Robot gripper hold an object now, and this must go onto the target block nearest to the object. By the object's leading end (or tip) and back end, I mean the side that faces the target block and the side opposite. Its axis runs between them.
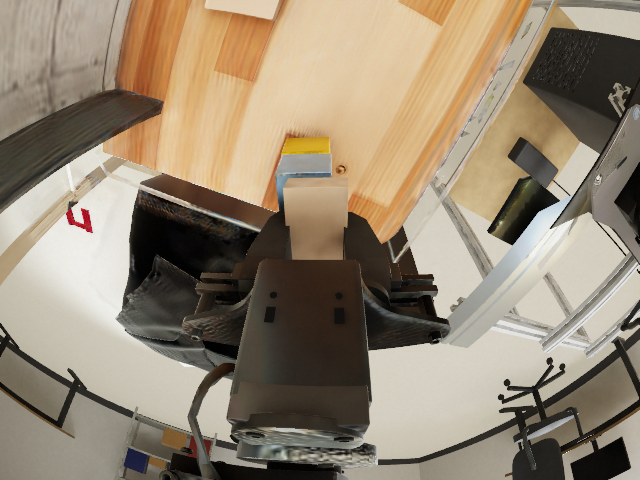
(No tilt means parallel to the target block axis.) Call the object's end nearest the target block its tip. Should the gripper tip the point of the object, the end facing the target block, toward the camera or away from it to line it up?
Toward the camera
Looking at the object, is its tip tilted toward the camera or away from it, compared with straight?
away
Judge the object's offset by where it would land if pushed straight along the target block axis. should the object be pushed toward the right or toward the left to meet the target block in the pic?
toward the left
